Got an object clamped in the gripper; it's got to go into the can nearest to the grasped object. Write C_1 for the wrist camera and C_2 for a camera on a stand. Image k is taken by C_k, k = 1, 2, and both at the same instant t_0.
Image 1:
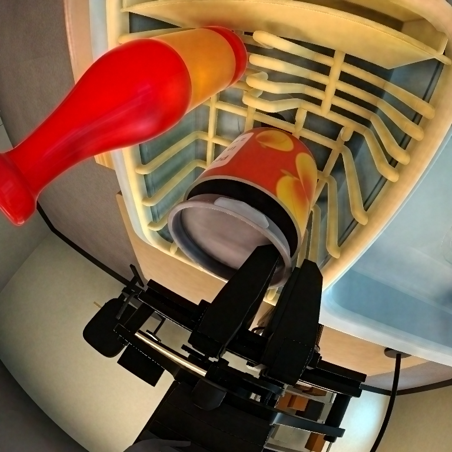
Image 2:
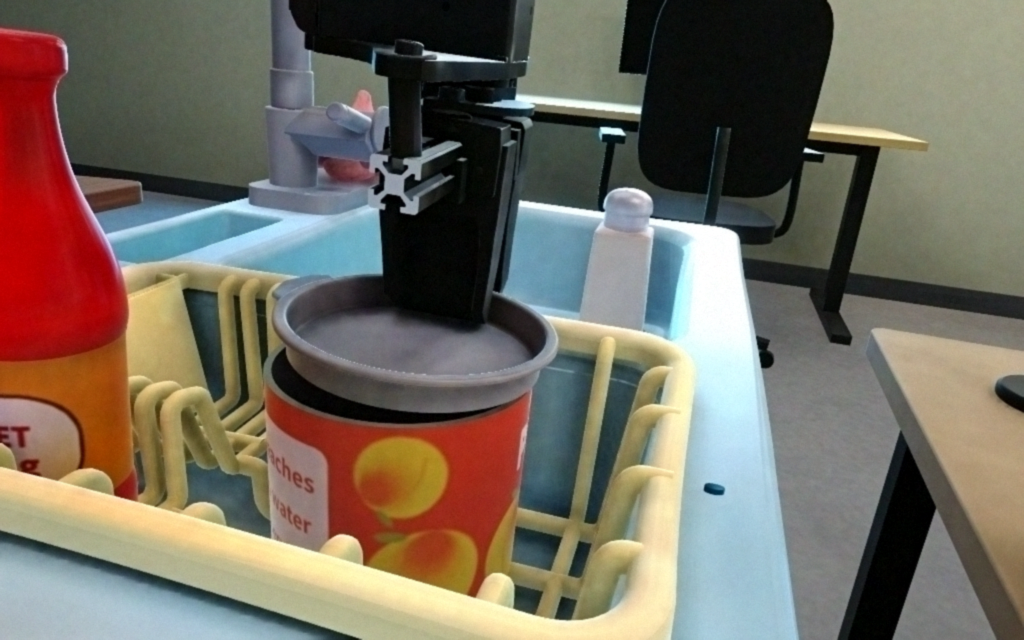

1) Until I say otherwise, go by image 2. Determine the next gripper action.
Tilt the object's tail end 3° to the left, pivoting on its leading end. Shift the object 3 mm to the left and 2 mm further from the camera. Then slide it straight in.
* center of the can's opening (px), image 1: [238, 229]
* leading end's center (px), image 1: [232, 239]
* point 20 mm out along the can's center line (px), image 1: [220, 260]
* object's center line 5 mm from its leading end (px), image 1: [228, 247]
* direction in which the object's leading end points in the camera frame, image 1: [0.43, -0.72, 0.55]
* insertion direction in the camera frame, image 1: [0.43, -0.68, 0.60]
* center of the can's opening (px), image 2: [402, 365]
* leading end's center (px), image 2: [416, 352]
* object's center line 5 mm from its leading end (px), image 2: [418, 332]
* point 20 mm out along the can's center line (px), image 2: [405, 285]
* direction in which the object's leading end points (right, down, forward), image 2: [-0.15, 0.93, 0.34]
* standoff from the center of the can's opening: 4 mm
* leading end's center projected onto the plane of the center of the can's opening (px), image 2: [415, 368]
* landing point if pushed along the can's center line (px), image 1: [236, 233]
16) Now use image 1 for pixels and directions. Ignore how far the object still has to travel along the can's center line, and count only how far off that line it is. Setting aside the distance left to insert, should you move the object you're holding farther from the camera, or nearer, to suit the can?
Nearer
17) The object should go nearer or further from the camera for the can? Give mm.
Nearer, 4 mm.
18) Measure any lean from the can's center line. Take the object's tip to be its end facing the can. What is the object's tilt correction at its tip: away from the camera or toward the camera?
The tip needs 4° away from the camera.
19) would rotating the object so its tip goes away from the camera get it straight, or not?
yes
